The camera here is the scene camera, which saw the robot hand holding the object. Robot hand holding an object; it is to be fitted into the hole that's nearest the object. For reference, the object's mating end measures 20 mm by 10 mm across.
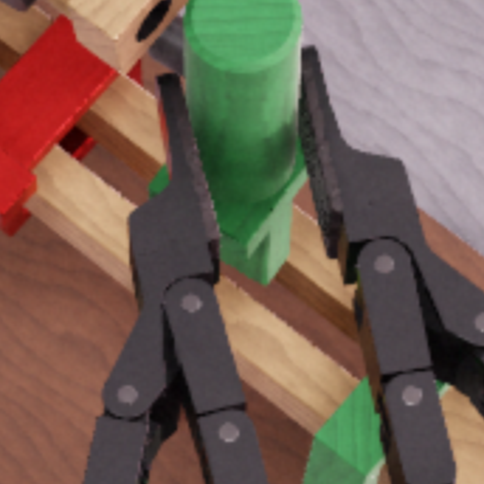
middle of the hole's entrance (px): [225, 245]
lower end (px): [239, 247]
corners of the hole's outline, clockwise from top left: [89, 108], [399, 348], [366, 386], [56, 144]
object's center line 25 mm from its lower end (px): [240, 196]
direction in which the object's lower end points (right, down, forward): [0.06, 0.37, 0.93]
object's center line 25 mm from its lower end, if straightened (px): [241, 204]

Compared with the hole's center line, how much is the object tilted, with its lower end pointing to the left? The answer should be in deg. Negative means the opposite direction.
0

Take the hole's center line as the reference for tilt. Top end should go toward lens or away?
toward

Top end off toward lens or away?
away

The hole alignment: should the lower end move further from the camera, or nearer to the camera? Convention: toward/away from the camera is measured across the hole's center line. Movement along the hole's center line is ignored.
further

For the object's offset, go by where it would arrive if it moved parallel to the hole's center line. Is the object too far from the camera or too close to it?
Too close to the camera, by 1.6 mm.

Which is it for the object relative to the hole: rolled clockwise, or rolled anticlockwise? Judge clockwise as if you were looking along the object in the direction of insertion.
anticlockwise

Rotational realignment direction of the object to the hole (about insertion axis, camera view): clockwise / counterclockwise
clockwise
